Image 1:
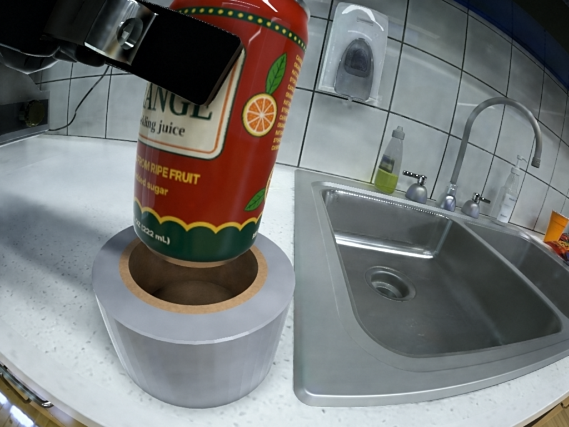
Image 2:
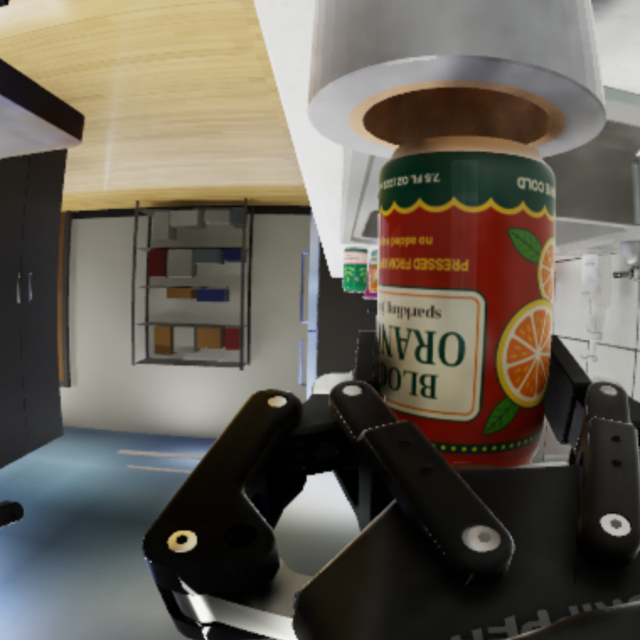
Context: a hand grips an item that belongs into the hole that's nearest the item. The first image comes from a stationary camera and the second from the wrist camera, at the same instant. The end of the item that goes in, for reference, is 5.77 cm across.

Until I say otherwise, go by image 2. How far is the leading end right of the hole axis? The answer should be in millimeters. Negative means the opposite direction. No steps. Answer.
3.2
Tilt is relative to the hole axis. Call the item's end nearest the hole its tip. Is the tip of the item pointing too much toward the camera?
Yes
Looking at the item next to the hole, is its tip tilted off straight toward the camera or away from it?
Its tip is tilted off toward the camera.
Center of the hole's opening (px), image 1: (193, 258)
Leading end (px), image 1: (194, 237)
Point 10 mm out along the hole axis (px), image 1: (193, 240)
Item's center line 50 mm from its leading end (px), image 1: (210, 129)
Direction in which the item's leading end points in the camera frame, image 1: [-0.25, 0.90, 0.36]
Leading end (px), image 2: (467, 153)
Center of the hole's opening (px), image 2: (457, 125)
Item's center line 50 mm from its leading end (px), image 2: (465, 304)
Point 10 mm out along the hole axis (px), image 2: (457, 153)
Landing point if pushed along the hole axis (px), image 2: (466, 125)
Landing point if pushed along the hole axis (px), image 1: (193, 255)
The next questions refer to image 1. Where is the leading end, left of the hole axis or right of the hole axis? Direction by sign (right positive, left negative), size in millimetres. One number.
0.1
